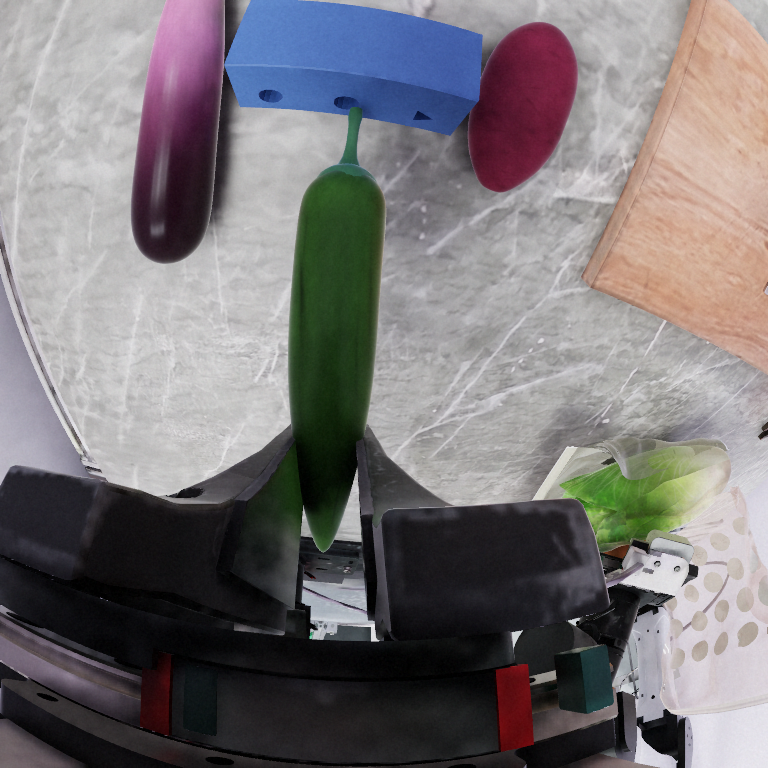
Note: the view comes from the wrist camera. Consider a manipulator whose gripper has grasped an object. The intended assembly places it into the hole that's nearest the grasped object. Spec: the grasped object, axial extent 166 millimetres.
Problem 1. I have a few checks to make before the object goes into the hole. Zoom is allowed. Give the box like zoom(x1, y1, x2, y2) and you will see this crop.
zoom(320, 80, 420, 180)
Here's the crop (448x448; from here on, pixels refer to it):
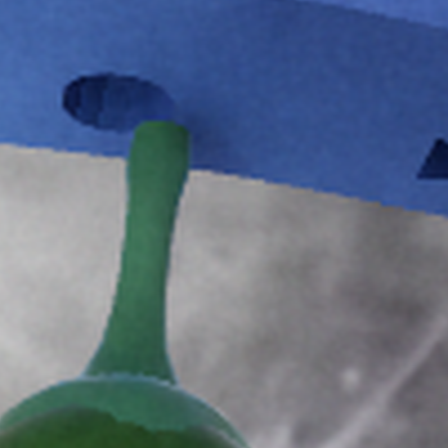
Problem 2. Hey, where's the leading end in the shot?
x=162, y=132
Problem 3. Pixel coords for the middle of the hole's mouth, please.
x=116, y=103
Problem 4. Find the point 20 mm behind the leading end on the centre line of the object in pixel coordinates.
x=136, y=356
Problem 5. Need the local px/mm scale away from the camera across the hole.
6.4
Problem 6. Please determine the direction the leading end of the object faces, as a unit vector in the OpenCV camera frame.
[0.08, -0.98, -0.18]
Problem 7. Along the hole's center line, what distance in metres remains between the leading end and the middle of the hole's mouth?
0.002 m
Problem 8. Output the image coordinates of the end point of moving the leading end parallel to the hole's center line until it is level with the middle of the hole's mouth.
x=166, y=112
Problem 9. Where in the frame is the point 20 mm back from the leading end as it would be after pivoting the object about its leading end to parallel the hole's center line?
x=121, y=353
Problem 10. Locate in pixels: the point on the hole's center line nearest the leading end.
x=112, y=124
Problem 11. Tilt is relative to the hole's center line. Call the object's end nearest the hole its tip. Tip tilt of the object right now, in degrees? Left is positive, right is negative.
+3°
